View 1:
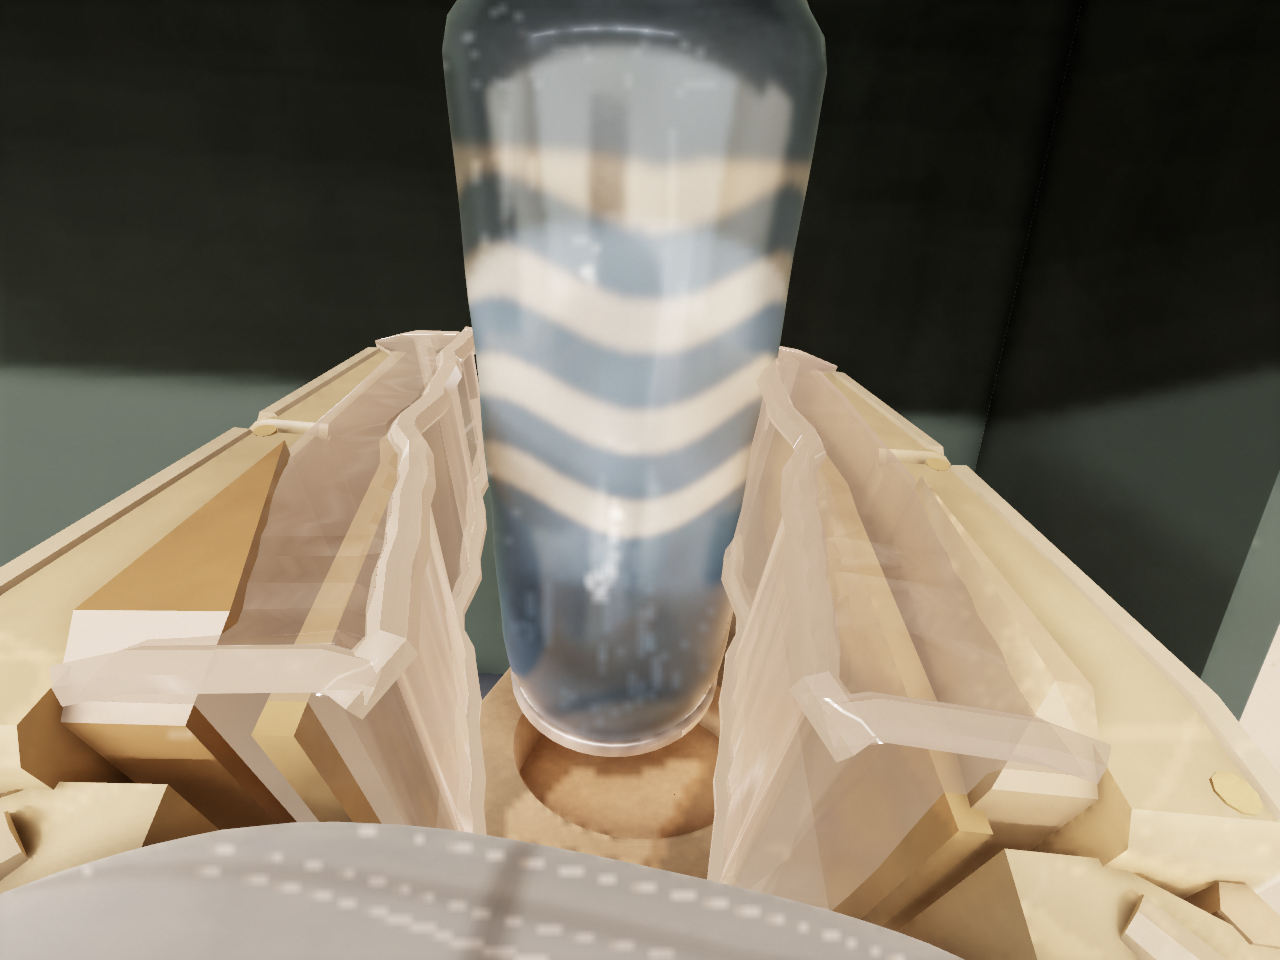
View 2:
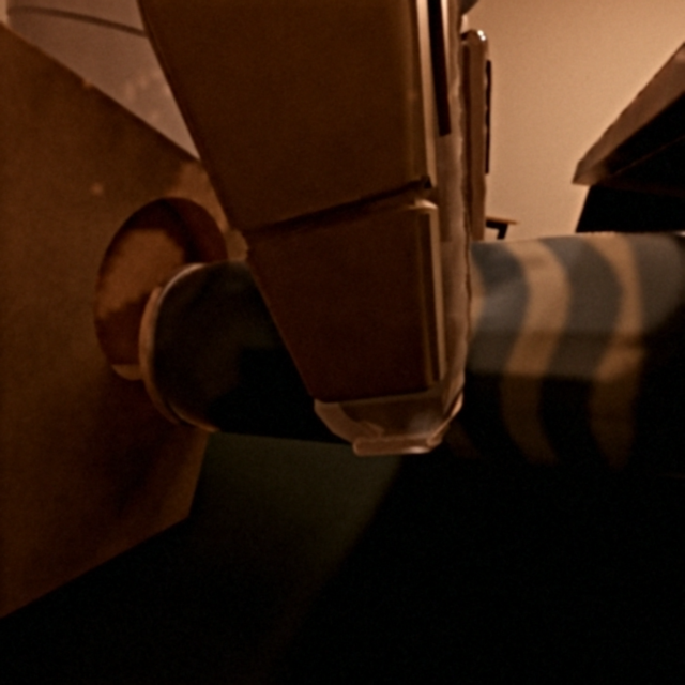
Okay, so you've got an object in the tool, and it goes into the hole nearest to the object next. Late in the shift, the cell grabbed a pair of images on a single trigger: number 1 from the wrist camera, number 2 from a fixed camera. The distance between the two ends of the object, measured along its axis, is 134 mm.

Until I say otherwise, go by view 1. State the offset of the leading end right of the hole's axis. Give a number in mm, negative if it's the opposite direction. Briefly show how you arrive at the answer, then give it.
Leading end at x=615, y=664, hole at x=637, y=732
Gap along the axis ≈ 6.8 mm
Pushed straight in, it lands at x=614, y=687
Its miss has a component of 25.4 px left
Scale that way ≈ 4.11 px/mm
Offset = 25.4 / 4.11 = 6.2 mm
Answer: -6.2
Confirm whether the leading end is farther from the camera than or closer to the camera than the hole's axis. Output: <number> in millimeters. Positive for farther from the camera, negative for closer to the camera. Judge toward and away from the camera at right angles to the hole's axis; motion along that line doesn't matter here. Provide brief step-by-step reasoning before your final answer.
View 1: leading end at x=615, y=664, hole at x=637, y=732
View 2: leading end at x=201, y=346, hole at x=173, y=293
Let g be the gap along the axis, d the offset away from view 1's camera, and s the offset to the right in view 1
s ≈ -6.2 mm
In view 1 it looks 15.4 mm out along the axis: 0.77 g + 0.64 d + 0.02 s = 15.4
In view 2 it looks 13.6 mm across the axis (down is positive): 0.96 d + 0.29 s = 13.6
Solving: g = 6.8 mm, d = 16.0 mm
Answer: 16.0
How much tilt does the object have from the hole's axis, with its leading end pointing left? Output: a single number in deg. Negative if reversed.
0
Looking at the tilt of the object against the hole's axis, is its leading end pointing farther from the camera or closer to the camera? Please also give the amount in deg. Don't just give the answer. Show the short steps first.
If it were straight, the object would be seen about 56° from end-on
It's seen about 41° from end-on
Its back end leans 56 - 41 = 15° closer to the camera, so its leading end points farther from the camera
Answer: Farther, 15°
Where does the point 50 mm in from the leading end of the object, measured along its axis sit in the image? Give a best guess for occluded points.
x=620, y=497
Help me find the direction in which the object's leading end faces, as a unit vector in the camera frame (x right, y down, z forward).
[-0.04, 0.86, 0.51]
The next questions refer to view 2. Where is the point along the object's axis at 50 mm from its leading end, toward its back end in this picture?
x=350, y=348
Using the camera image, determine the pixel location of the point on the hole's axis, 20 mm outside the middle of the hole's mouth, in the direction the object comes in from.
x=230, y=309
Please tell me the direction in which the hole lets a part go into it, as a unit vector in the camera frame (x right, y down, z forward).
[-0.92, -0.26, 0.30]
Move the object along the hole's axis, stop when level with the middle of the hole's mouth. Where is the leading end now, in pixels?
x=183, y=340
